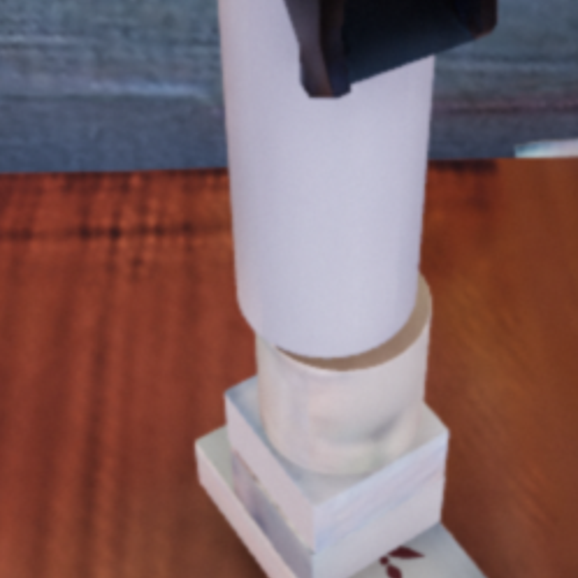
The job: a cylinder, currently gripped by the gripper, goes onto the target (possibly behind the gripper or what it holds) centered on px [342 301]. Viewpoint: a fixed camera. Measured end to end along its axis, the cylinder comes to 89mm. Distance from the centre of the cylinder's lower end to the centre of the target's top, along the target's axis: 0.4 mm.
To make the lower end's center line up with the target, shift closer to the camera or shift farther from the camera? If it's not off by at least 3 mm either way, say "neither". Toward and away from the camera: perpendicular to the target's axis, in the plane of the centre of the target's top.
neither
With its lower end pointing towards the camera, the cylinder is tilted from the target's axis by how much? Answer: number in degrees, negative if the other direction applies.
1.1
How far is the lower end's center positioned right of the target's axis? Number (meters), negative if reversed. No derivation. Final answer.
-0.003
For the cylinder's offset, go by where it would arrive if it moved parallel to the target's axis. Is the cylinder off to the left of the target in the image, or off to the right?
It's off to the left.
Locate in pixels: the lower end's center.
(327, 289)
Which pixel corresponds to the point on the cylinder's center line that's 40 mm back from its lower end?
(328, 107)
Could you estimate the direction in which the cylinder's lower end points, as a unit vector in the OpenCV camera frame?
[-0.06, 0.67, 0.74]
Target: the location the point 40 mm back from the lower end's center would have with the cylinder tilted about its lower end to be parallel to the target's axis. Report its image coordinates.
(327, 110)
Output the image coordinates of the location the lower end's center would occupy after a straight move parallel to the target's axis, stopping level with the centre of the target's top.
(327, 291)
